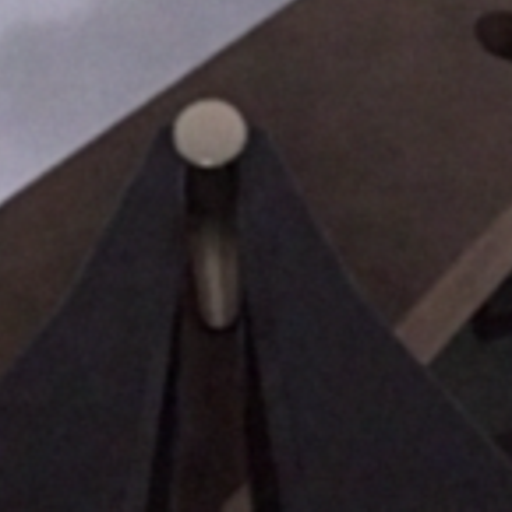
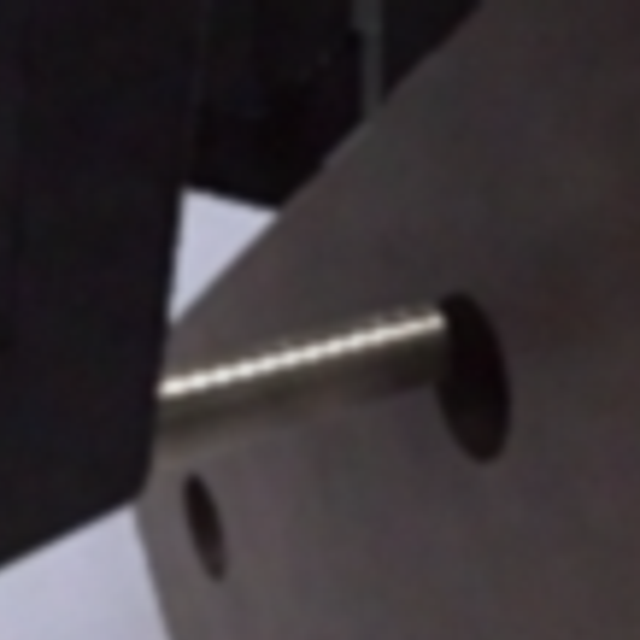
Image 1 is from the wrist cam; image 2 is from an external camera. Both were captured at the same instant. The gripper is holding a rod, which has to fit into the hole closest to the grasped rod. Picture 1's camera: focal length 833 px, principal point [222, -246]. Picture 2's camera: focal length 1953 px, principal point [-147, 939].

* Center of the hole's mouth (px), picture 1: [217, 289]
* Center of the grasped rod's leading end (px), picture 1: [218, 307]
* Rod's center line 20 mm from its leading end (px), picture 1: [215, 229]
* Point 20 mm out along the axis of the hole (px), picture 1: [210, 213]
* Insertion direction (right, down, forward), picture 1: [0.04, 0.84, 0.54]
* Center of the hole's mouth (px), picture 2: [468, 378]
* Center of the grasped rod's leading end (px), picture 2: [435, 340]
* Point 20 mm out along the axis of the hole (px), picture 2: [181, 463]
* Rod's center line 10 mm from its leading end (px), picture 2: [288, 382]
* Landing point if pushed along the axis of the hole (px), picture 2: [469, 330]
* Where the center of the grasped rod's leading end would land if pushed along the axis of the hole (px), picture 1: [219, 315]
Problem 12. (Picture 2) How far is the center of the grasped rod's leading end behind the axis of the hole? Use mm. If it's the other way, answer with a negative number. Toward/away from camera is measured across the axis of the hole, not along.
-2
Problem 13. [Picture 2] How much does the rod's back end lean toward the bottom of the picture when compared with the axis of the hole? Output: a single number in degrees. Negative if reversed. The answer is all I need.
0
